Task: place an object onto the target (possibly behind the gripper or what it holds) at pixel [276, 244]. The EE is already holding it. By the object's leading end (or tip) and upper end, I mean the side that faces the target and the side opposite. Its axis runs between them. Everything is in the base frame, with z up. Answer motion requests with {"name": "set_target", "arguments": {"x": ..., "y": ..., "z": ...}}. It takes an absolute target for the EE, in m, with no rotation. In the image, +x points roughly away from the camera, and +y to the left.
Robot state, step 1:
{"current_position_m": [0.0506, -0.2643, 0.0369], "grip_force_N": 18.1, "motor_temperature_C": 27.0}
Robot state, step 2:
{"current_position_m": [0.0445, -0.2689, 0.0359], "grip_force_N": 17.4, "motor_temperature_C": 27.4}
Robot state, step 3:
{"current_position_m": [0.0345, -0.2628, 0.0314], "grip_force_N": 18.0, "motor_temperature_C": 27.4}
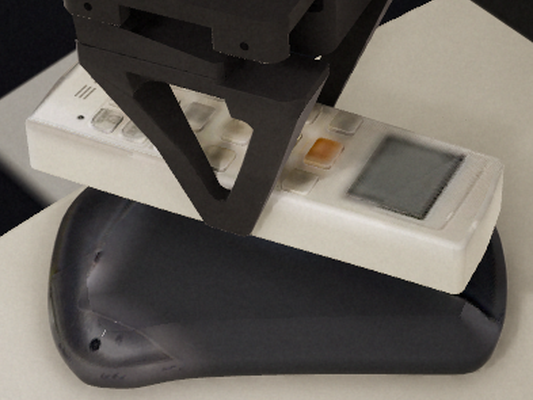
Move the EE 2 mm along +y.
{"name": "set_target", "arguments": {"x": 0.0345, "y": -0.2608, "z": 0.0314}}
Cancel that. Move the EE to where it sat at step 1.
{"name": "set_target", "arguments": {"x": 0.0506, "y": -0.2643, "z": 0.0369}}
